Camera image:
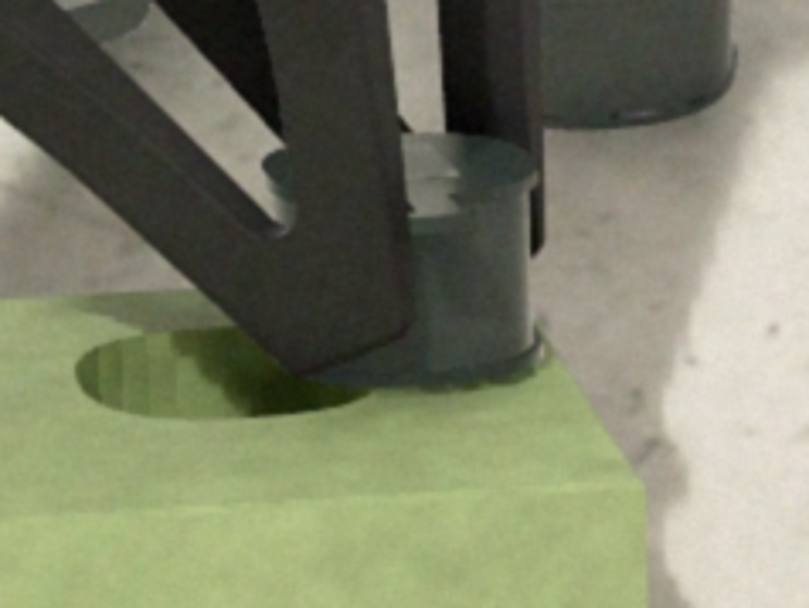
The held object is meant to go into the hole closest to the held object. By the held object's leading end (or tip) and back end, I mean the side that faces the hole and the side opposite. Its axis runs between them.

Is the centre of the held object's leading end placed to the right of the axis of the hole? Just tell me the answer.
Yes
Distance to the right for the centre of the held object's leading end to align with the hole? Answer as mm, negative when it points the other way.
-18.7
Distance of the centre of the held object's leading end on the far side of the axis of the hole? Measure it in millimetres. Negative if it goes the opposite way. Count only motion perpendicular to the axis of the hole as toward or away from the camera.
+4.8
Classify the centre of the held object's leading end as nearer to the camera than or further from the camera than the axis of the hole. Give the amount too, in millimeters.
4.8 mm further
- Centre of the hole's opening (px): [228, 371]
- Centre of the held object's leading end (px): [404, 350]
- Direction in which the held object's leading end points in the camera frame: [0.05, 0.97, 0.22]
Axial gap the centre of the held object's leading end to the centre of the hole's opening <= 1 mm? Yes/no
Yes
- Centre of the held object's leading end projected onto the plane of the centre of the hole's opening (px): [404, 354]
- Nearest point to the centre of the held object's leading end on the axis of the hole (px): [228, 367]
